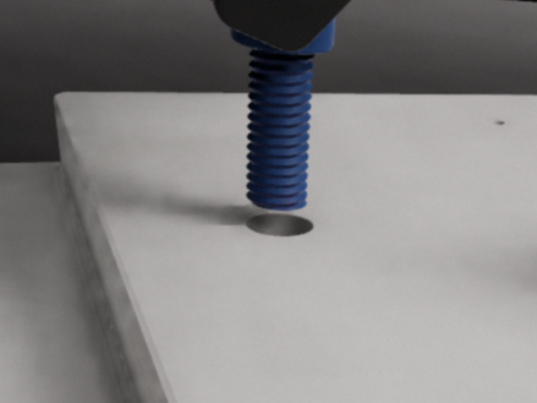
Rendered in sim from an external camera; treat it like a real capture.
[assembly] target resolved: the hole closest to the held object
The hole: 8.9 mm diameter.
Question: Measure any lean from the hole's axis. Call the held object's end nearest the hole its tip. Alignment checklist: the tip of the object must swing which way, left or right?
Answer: right
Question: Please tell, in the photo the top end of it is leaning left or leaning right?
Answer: right
